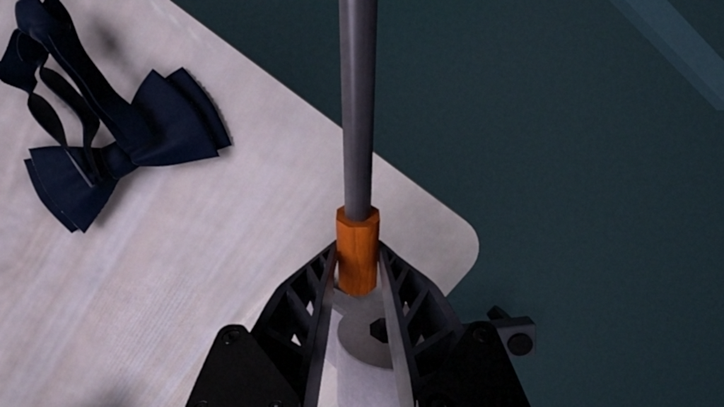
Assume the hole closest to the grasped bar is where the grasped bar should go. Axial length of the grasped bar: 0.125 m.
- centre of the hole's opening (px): (389, 329)
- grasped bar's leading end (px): (357, 281)
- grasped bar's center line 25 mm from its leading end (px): (357, 240)
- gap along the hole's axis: 27.3 mm
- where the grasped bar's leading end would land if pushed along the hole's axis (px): (356, 332)
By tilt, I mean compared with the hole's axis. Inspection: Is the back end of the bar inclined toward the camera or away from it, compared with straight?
The back end is inclined 20° toward the camera.
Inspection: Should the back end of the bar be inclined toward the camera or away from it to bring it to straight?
The back end should be inclined 20° away from the camera.
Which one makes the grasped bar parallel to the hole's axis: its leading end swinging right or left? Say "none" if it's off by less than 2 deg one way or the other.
none
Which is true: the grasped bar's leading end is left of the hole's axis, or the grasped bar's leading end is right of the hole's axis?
left
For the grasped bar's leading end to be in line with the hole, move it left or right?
right
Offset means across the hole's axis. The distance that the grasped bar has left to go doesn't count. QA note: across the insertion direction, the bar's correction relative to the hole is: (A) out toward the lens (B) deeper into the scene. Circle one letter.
B
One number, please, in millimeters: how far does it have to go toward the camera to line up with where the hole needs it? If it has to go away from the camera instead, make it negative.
-3.1 mm
